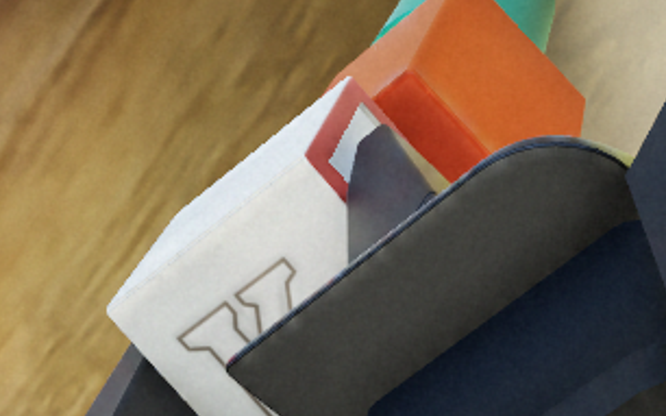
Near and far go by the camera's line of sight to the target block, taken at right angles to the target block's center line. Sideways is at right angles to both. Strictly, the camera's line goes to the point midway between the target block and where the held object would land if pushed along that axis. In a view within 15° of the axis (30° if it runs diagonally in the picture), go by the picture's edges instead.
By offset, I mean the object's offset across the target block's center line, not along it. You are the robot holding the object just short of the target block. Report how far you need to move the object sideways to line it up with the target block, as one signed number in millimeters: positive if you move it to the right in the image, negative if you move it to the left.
+6.9 mm
